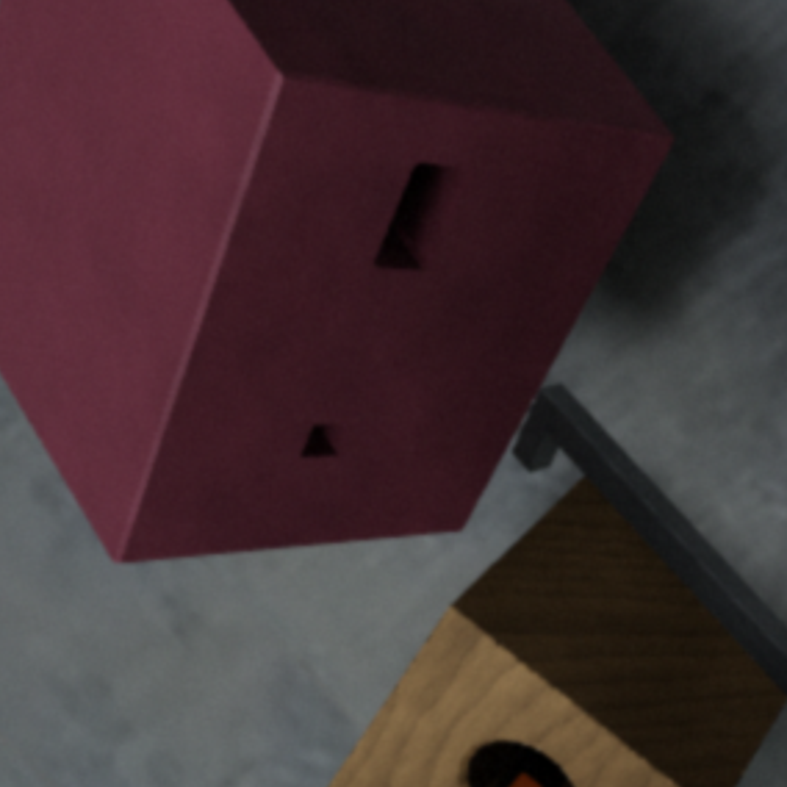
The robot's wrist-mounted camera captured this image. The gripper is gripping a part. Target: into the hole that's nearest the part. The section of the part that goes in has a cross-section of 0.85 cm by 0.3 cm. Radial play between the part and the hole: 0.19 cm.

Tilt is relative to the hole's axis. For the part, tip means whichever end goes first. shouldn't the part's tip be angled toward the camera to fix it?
no
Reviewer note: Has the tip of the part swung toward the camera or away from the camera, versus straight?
The tip has swung 6.0° toward the camera.
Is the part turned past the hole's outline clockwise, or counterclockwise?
counterclockwise
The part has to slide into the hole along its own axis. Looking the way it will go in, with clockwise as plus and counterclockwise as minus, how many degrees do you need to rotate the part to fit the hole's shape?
+4.6°
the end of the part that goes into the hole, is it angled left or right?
left
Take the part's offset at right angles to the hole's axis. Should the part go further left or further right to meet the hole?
right
